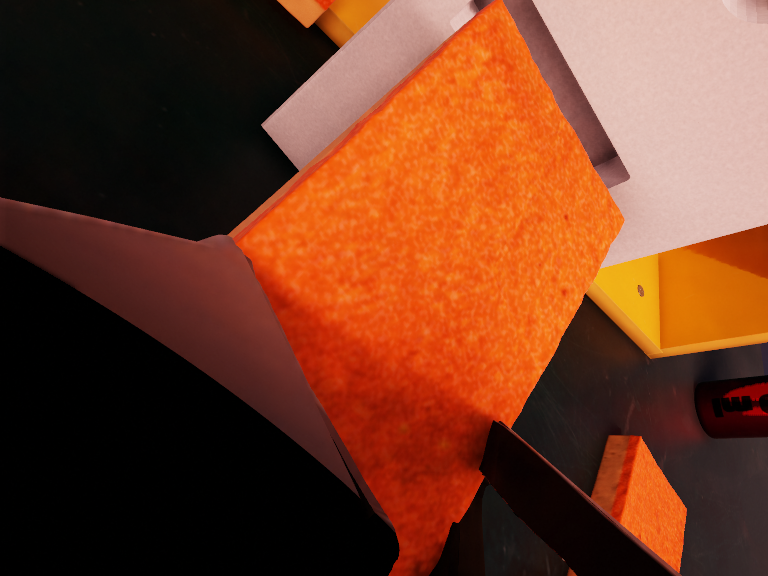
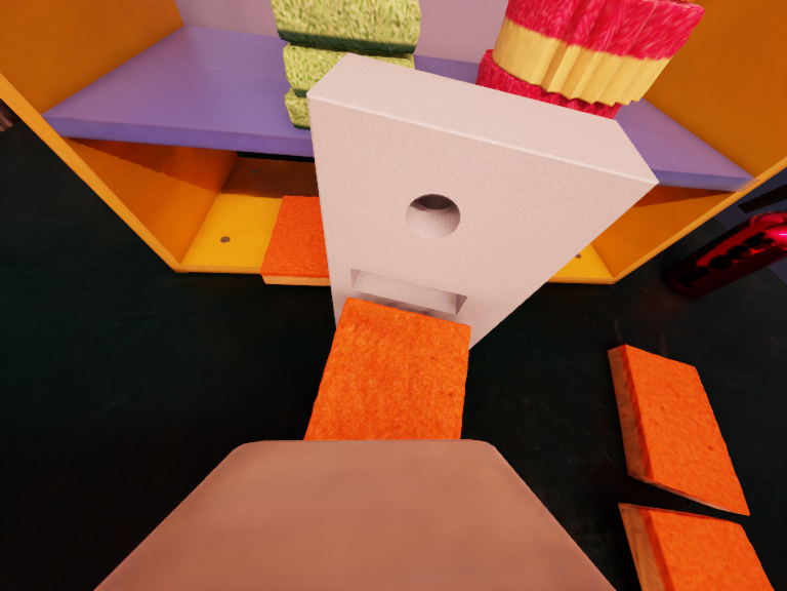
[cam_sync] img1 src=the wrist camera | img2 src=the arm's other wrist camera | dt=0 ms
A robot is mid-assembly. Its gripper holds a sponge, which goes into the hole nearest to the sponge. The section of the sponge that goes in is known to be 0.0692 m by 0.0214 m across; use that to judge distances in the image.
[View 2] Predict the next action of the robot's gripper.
Swing the sponge's rear end 12° toward the viewer, pivoting on its leading end. Move the sponge 3.1 mm to the left and 1.5 mm away from the viewer. Then push it straight in.
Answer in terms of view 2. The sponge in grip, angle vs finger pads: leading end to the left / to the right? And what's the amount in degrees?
12° right
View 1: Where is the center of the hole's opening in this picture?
(541, 101)
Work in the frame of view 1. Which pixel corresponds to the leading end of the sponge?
(539, 132)
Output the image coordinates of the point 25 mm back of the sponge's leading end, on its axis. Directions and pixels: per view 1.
(496, 186)
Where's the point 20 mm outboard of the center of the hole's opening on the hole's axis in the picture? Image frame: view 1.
(523, 133)
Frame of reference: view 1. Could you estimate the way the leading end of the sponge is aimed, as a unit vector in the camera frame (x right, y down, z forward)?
[0.57, -0.69, 0.45]
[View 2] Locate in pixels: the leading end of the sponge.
(408, 315)
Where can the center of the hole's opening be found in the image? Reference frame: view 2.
(406, 292)
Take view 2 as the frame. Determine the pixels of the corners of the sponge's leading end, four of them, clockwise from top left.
(348, 293), (473, 325), (458, 333), (349, 305)
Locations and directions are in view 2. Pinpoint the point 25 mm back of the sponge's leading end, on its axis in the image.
(398, 359)
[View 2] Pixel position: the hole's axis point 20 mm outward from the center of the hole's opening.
(401, 321)
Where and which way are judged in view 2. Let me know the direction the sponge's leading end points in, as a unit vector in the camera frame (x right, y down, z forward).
[0.22, -0.91, 0.36]
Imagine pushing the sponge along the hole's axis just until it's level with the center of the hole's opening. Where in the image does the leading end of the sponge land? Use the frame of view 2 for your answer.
(412, 292)
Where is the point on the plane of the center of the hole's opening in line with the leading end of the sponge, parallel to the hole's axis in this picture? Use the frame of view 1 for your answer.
(552, 106)
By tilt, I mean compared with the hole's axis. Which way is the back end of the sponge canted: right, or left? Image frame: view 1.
It's canted left.
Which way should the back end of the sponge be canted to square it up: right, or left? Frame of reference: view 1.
It should be canted right.
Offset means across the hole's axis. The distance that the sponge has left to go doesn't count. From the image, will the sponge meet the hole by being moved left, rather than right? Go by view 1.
Yes
